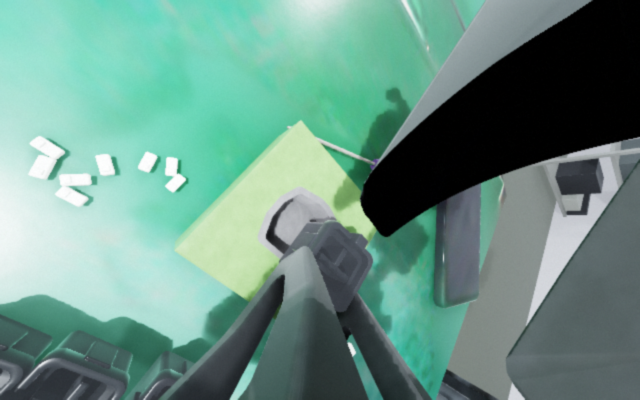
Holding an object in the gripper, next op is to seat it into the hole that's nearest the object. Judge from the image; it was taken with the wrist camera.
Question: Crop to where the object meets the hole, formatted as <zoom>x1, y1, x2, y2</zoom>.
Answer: <zoom>210, 150, 400, 340</zoom>
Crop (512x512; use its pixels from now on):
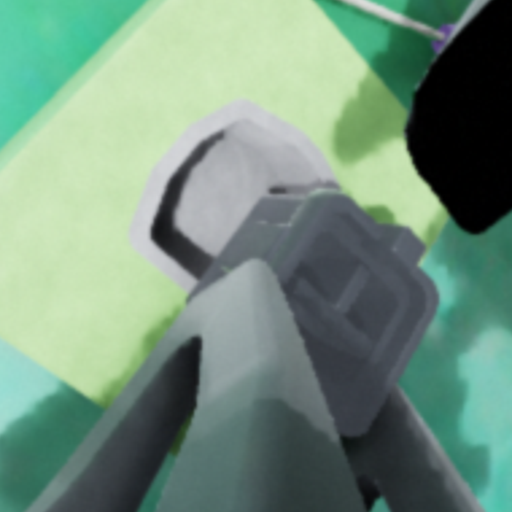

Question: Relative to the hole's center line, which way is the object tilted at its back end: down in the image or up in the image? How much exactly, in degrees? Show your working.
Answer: Leading end at (274, 290)
20 mm back along its center line: (336, 310)
If it were straight, that would be at (336, 311)
The difference has a component of 1.0 px up in the image
At about 6.55 px/mm, that's 1.0 / 6.55 = 0.2 mm
Its back end leans asin(0.2 / 20) = 1° that way, so its leading end points down in the image
=> 1 degree up

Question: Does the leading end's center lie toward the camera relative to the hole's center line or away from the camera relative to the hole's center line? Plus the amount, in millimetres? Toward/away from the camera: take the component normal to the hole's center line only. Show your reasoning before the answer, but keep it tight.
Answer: Leading end at (274, 290), hole at (251, 222)
Gap along the axis ≈ 2.3 mm
Pushed straight in, it lands at (268, 288)
Its miss has a component of 32.3 px away from the camera
Scale that way ≈ 4.67 px/mm
Offset = 32.3 / 4.67 = 6.9 mm
=> 6.9 mm away

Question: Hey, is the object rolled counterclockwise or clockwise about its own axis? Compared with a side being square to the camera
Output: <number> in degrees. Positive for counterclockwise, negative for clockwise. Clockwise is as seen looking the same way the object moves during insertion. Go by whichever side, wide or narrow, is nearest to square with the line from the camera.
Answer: -20

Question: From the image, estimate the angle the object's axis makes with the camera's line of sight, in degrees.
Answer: 31

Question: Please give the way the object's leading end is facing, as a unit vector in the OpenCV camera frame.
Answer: [-0.52, 0.05, 0.85]

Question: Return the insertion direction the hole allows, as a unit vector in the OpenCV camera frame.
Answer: [-0.52, 0.04, 0.85]
